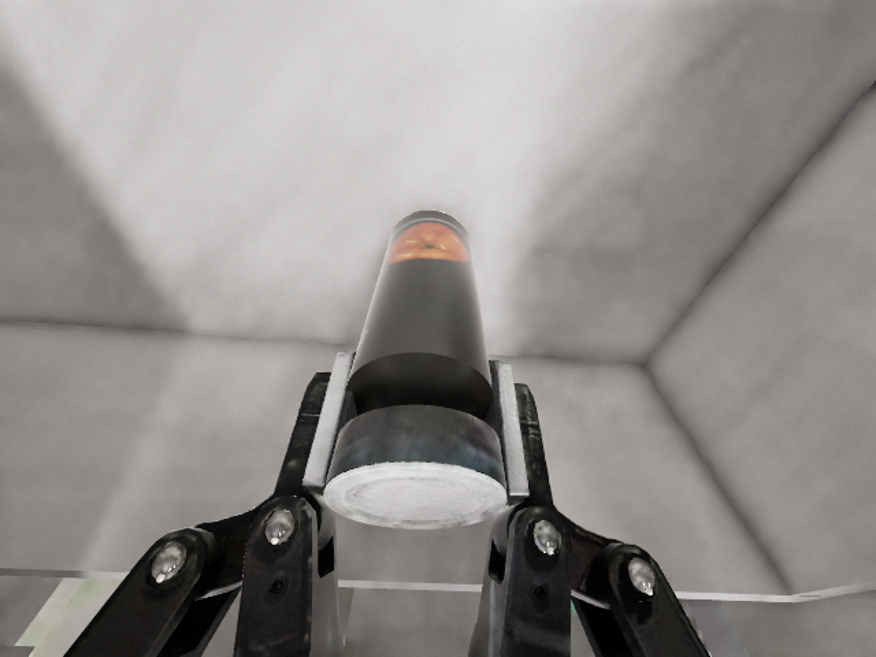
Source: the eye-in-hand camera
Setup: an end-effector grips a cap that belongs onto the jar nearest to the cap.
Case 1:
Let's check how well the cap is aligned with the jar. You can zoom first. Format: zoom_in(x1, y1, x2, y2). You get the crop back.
zoom_in(250, 290, 560, 600)
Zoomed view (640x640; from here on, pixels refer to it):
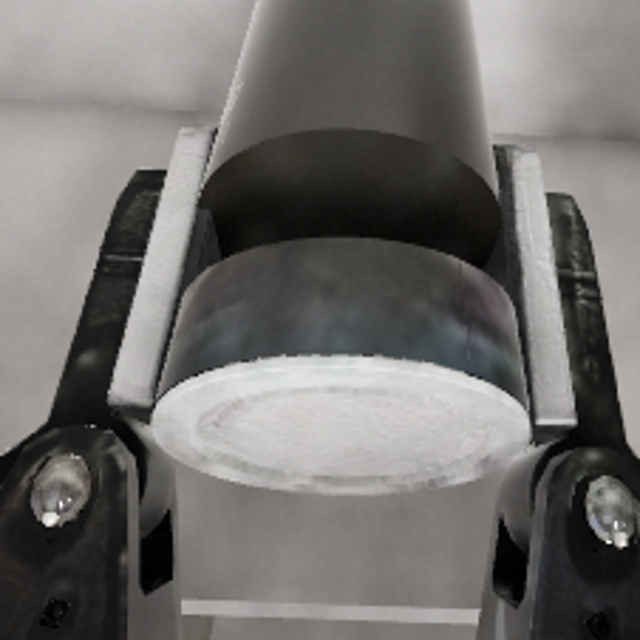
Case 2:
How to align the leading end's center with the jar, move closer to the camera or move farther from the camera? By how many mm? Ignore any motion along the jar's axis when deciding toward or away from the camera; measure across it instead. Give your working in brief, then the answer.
Leading end at [349, 328], jar at [350, 233]
Gap along the axis ≈ 11.3 mm
Pushed straight on, it lands at [354, 248]
Its miss has a component of 14.2 px farther from the camera
Scale that way ≈ 4.24 px/mm
Offset = 14.2 / 4.24 = 3.3 mm
=> 3.3 mm closer
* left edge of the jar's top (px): [195, 224]
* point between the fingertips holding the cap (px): [359, 152]
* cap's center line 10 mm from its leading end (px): [344, 416]
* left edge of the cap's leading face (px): [181, 321]
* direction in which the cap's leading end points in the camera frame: [0.00, -0.68, 0.73]
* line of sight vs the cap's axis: 65 degrees
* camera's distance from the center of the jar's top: 8.5 cm
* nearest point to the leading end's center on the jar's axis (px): [344, 314]
